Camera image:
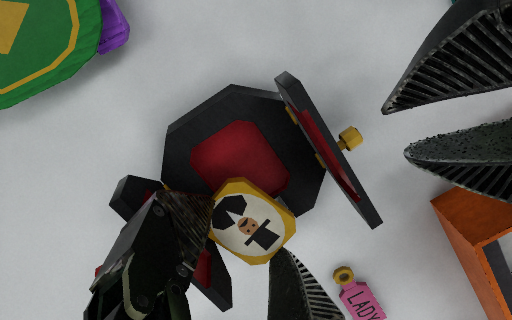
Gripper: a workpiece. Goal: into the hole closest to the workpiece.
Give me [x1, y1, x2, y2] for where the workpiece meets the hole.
[90, 80, 330, 320]
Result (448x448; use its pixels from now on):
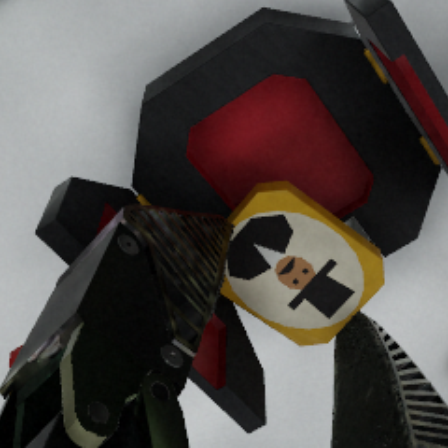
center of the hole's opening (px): (282, 167)
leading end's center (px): (293, 260)
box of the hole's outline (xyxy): [186, 77, 373, 247]
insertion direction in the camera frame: [-0.12, -0.46, 0.88]
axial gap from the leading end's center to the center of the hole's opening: 4.3 mm
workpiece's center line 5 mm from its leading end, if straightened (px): (294, 270)
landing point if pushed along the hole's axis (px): (291, 251)
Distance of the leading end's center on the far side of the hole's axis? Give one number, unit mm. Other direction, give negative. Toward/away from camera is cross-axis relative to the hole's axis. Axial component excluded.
29.4
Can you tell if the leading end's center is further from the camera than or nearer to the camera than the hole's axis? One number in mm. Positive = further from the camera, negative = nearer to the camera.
29.4
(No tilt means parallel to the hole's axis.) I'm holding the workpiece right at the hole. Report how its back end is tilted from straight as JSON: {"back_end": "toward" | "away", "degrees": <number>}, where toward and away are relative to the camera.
{"back_end": "toward", "degrees": 8}
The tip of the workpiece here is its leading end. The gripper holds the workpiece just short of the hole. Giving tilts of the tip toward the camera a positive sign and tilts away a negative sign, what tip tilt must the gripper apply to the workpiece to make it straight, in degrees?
+8°
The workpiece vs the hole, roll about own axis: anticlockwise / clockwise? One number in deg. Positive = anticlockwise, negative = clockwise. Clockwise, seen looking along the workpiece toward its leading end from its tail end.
17
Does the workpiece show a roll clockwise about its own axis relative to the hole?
no
